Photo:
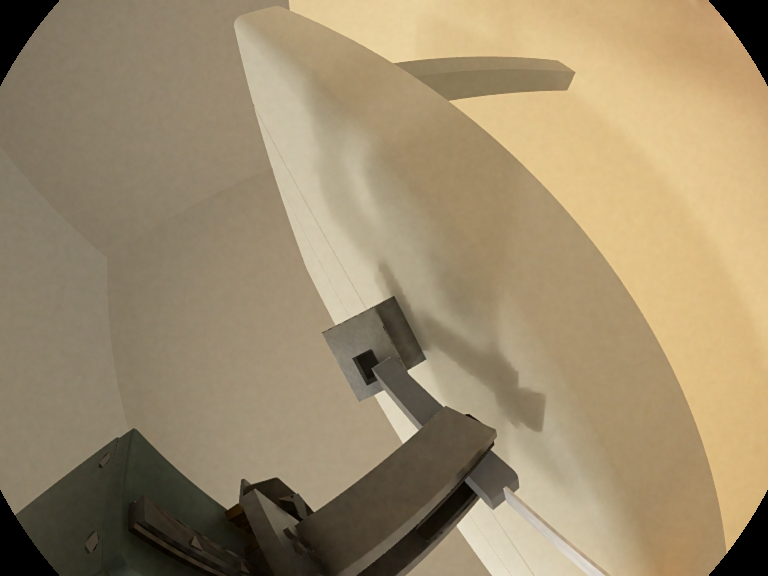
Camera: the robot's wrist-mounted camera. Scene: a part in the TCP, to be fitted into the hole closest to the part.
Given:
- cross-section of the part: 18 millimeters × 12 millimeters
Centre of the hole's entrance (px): (369, 367)
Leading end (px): (384, 370)
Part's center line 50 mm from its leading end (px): (432, 421)
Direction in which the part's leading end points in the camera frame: [-0.41, -0.23, 0.88]
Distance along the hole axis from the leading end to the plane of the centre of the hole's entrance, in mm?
Hard to tell from nearly end-on: about 0 to 17 mm. A look from the side would settle it.
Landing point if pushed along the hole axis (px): (384, 368)
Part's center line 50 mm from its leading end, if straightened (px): (385, 398)
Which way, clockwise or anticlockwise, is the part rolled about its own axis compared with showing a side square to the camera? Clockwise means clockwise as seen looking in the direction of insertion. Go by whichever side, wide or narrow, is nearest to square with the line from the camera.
Clockwise
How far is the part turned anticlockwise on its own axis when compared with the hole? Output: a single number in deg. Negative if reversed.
0.8
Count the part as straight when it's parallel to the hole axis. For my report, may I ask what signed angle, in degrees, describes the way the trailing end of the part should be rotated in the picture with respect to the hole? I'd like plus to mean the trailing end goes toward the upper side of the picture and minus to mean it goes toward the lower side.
+15.6°
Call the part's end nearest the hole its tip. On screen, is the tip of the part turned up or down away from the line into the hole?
up
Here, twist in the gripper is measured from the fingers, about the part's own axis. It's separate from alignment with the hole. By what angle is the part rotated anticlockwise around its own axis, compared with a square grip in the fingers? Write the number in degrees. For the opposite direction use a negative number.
1.7
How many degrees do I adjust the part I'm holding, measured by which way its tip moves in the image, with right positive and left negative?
24.1°
